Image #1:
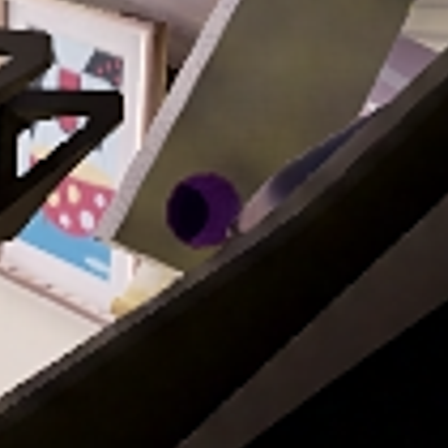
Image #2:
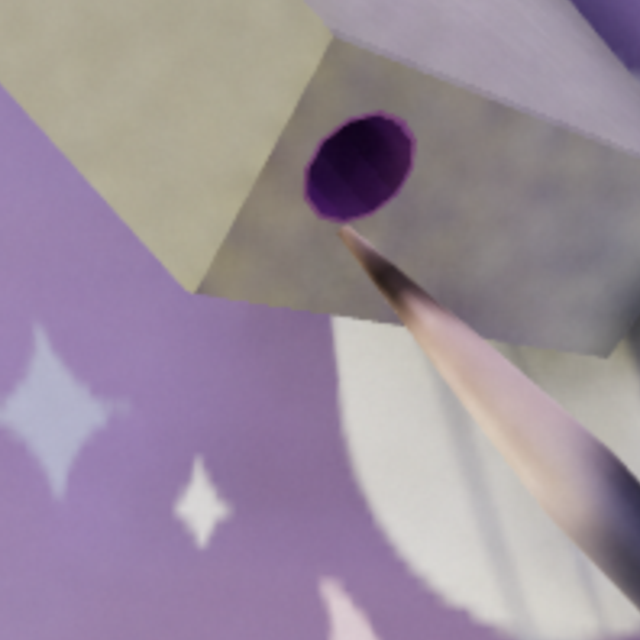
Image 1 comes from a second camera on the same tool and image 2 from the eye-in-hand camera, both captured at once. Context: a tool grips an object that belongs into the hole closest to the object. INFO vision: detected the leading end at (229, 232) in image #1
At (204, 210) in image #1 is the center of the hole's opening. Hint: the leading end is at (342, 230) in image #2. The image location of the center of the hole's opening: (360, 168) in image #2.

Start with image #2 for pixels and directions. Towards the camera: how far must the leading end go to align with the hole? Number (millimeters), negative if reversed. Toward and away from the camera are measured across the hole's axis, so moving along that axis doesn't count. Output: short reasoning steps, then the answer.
Leading end at (342, 230), hole at (360, 168)
Gap along the axis ≈ 1.9 mm
Pushed straight in, it lands at (323, 208)
Its miss has a component of 4.8 px farther from the camera
Scale that way ≈ 9.98 px/mm
Offset = 4.8 / 9.98 = 0.5 mm
Final answer: 0.5

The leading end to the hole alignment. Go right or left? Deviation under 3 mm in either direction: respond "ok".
right

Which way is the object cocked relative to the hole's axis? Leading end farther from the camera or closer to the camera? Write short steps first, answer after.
If it were straight, the object would be seen about 57° from end-on
It's seen about 72° from end-on
Its back end leans 72 - 57 = 15° farther from the camera, so its leading end points closer to the camera
Final answer: closer

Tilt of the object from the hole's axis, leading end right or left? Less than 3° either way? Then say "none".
none
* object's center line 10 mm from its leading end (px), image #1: (259, 216)
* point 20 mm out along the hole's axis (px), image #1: (233, 207)
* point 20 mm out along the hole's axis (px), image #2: (556, 393)
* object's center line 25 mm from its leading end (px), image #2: (609, 514)
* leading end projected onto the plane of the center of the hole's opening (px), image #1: (226, 232)

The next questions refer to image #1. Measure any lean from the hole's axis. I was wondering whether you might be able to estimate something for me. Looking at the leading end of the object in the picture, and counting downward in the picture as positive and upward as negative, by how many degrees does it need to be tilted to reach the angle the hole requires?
-11°

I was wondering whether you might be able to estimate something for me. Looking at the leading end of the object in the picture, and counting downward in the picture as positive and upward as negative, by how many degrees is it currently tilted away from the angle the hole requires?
+11°
